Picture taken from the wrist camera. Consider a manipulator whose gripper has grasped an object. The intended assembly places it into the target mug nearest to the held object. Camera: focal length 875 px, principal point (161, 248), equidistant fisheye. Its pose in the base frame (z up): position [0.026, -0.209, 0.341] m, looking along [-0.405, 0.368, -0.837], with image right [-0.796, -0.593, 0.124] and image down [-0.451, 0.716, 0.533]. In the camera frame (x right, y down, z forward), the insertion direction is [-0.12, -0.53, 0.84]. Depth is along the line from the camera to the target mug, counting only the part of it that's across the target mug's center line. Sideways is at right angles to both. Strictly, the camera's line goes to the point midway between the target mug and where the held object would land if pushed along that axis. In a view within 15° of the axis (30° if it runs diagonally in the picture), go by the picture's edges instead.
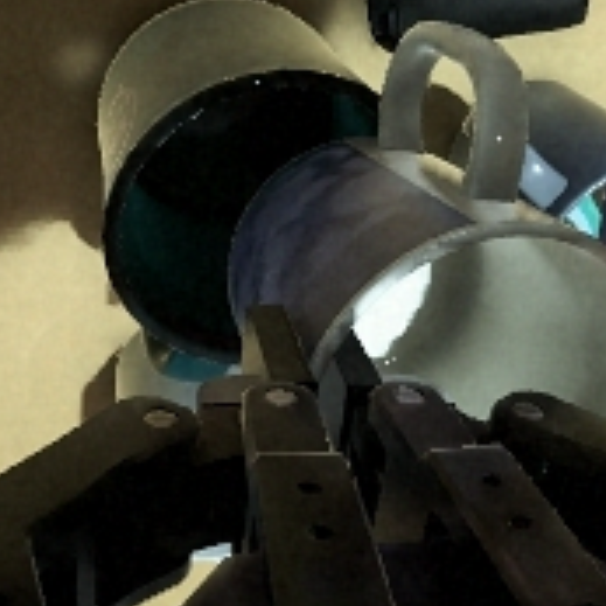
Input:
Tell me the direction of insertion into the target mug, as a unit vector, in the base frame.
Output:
[0.00, 0.00, -1.00]
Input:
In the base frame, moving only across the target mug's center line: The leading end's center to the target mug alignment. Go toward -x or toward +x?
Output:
+x
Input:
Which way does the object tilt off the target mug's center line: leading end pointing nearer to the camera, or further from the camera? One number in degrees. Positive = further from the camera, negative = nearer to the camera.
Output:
15
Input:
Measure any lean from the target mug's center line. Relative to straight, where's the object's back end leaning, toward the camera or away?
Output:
It's leaning toward the camera.
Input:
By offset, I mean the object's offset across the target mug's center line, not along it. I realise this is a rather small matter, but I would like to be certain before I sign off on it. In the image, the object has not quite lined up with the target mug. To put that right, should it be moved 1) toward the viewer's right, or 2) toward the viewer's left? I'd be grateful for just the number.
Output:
2
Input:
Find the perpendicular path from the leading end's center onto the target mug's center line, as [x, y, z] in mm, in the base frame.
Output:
[13.7, 12.0, 0.0]
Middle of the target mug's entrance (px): (277, 235)
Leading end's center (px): (359, 269)
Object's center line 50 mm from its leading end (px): (418, 336)
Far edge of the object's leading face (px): (410, 371)
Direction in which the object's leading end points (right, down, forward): [-0.07, -0.29, 0.96]
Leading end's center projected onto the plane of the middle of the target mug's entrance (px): (336, 227)
